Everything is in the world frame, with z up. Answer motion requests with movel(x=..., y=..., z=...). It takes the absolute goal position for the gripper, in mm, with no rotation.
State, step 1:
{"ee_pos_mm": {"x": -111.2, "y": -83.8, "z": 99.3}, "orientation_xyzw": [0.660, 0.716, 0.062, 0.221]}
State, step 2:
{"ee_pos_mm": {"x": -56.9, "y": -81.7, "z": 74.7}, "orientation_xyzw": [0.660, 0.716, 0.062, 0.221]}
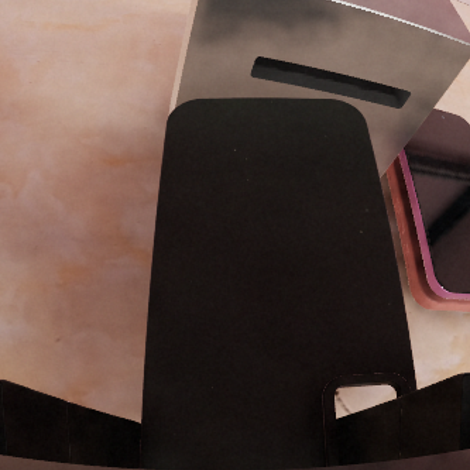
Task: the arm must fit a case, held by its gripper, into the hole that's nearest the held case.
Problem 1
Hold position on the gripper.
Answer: movel(x=-56.9, y=-81.7, z=74.7)
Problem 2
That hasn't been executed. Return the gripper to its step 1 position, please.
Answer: movel(x=-111.2, y=-83.8, z=99.3)
